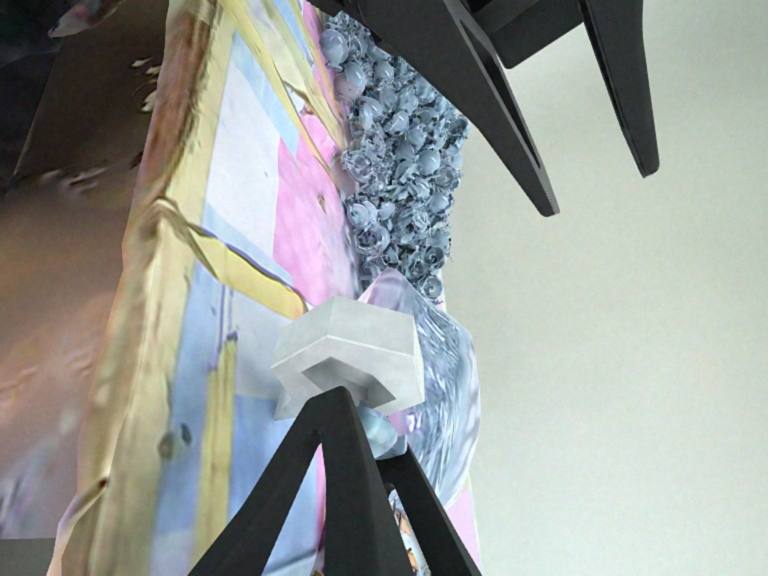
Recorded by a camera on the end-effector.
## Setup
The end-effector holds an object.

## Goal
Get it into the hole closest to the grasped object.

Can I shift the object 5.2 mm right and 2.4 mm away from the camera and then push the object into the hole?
Not yet. That move goes the wrong way. Swing the object's back end 2° right, pivoting on its leading end. Move the object 5.2 mm left and 2.4 mm away from the camera. Then slide it straight in.
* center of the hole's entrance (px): [350, 386]
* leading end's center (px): [363, 402]
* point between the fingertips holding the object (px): [359, 419]
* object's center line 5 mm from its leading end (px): [361, 415]
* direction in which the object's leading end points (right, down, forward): [0.08, -0.67, 0.74]
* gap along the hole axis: 7.3 mm
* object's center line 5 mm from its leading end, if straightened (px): [362, 415]
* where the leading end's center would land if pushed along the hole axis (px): [365, 384]
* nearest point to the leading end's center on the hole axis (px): [348, 404]
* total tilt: 3°
